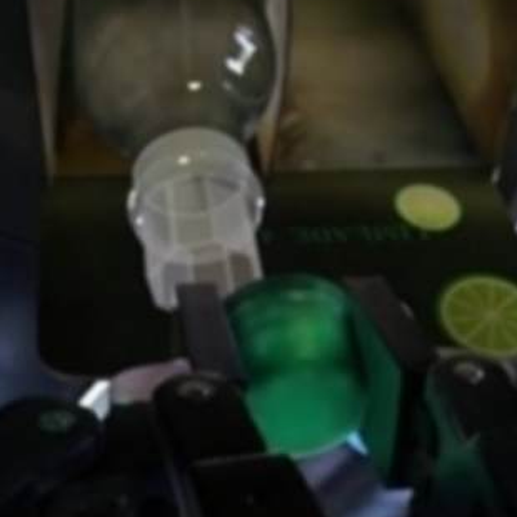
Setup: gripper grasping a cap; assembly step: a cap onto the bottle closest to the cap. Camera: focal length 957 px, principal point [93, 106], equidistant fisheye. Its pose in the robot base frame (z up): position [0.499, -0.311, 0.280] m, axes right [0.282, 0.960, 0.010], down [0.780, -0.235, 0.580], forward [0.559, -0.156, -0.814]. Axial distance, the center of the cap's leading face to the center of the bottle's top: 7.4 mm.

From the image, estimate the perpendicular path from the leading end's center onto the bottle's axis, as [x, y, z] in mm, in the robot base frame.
[-7.1, -11.0, 0.0]
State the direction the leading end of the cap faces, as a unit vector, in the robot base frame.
[0.01, 0.01, -1.00]
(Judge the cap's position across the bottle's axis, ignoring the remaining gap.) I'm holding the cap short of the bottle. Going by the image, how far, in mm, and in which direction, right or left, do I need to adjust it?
11.5 mm, left
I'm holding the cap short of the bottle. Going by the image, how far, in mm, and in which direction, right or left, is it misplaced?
11.5 mm, right
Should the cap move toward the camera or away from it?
toward
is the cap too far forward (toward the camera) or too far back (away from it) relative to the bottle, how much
too far back, 6.4 mm
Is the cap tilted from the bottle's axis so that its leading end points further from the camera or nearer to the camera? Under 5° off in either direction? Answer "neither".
neither
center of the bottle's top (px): [206, 280]
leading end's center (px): [279, 323]
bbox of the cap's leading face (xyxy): [208, 272, 350, 369]
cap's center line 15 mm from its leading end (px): [292, 390]
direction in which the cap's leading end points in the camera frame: [0.00, -0.57, 0.82]
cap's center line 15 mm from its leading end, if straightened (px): [293, 390]
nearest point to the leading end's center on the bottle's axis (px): [210, 311]
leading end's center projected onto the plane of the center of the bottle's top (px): [273, 293]
